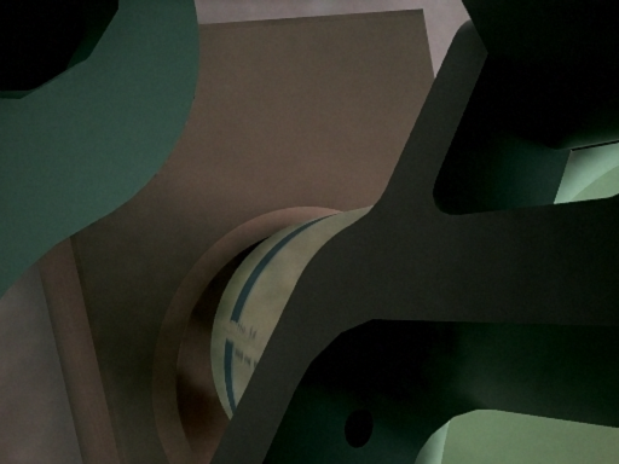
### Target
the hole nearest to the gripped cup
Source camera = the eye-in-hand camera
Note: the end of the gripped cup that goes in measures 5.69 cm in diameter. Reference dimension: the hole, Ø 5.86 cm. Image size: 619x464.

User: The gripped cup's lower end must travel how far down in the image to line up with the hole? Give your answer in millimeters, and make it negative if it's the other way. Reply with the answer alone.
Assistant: 6
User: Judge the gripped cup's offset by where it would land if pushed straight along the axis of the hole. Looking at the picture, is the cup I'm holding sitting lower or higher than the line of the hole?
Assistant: higher
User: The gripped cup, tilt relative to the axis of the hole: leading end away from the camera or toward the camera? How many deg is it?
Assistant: away, 3°
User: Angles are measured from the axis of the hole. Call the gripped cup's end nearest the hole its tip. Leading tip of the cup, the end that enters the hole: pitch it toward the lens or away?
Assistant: Toward the lens
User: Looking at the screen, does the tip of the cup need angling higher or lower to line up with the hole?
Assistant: Lower
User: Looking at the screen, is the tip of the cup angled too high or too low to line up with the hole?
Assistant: Too high
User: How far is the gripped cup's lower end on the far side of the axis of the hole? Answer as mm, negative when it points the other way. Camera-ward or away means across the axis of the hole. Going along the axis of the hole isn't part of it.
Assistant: 1
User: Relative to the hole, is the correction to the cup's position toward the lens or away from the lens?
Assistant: Toward the lens
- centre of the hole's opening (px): (310, 368)
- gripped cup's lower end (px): (329, 341)
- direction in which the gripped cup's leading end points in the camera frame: [-0.44, -0.02, 0.90]
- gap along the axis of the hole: 2 mm
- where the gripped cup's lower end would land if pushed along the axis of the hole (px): (323, 339)
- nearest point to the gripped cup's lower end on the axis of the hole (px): (316, 370)
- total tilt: 4°
